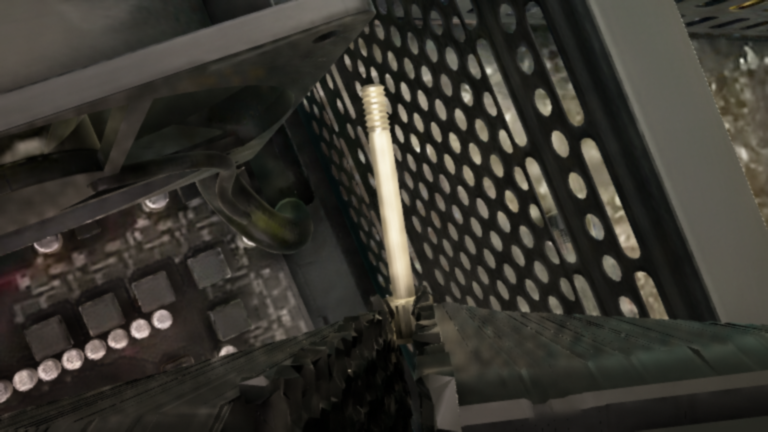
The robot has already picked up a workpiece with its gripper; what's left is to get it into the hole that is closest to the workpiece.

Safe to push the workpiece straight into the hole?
Not yet. Tilt the workpiece's rear end 14° to the right, pivoting on its leading end. Move the workpiece 3.2 mm to the left and 1.6 mm toward the viewer. Then push it straight in.
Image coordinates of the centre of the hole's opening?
[325, 36]
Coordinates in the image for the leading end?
[371, 85]
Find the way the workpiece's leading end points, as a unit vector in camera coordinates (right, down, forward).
[-0.15, -0.99, -0.03]
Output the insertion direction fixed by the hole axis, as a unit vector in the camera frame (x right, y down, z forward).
[-0.39, -0.92, -0.04]
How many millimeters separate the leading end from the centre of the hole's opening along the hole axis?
8.4 mm
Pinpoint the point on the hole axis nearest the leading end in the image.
[350, 93]
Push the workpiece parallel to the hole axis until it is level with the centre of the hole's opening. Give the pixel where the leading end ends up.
[347, 29]
